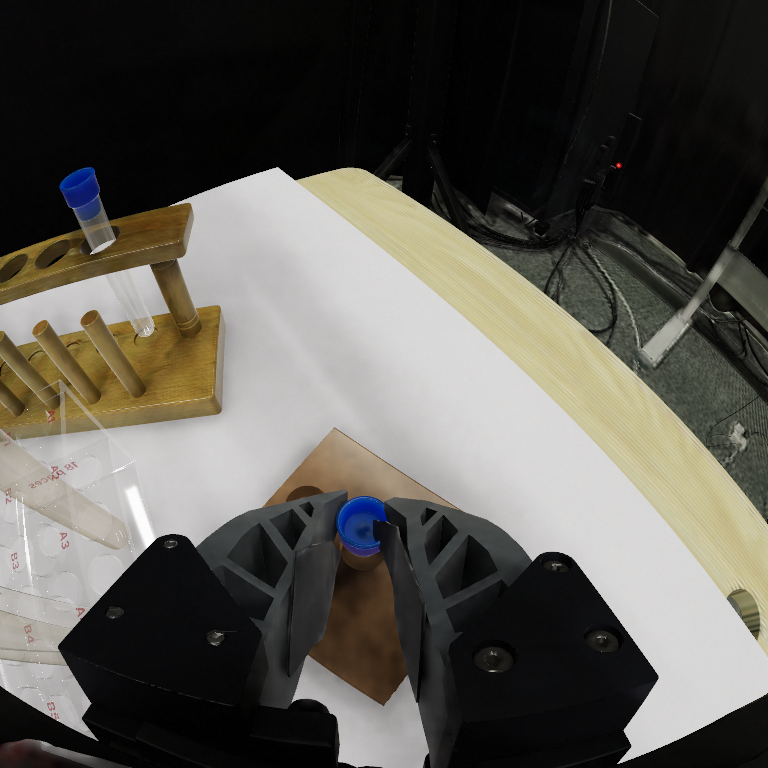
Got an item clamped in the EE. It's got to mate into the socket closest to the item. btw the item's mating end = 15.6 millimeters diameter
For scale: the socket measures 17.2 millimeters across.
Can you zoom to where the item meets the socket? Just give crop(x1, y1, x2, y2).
crop(310, 510, 410, 610)
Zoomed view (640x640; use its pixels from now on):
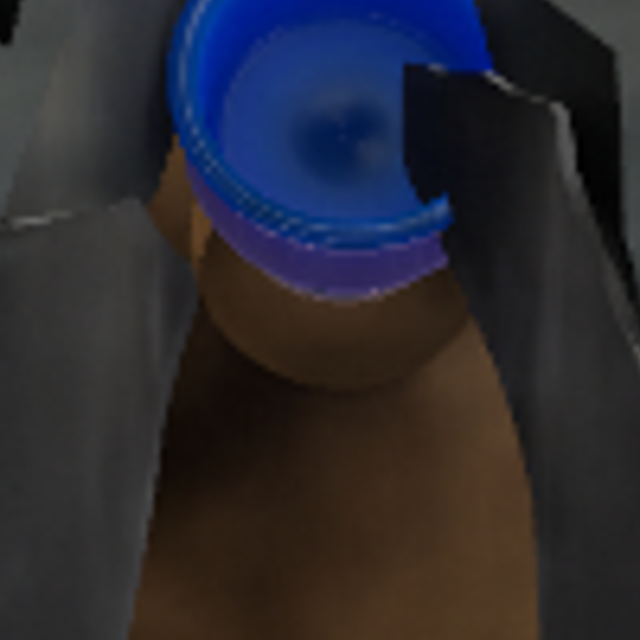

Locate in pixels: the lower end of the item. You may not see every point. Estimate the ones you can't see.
(342, 201)

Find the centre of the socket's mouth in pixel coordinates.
(341, 242)

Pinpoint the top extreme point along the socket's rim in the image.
(344, 100)

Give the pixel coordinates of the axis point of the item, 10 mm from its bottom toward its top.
(347, 141)

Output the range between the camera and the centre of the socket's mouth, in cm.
14.9 cm

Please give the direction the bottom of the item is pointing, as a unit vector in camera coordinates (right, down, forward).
[-0.07, 0.64, 0.76]

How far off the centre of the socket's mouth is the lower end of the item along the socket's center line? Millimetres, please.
Unclear from nearly end-on: about 2 to 18 mm. A side view would help.

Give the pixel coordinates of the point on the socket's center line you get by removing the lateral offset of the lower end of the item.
(344, 183)

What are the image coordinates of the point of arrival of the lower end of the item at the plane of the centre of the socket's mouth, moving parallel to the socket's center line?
(340, 259)

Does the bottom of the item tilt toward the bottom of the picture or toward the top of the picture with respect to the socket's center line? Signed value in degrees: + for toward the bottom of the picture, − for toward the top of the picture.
+4.6

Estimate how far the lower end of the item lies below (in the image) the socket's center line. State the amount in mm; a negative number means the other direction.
+1

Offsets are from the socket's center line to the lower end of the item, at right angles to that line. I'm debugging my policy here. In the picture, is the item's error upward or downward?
Downward
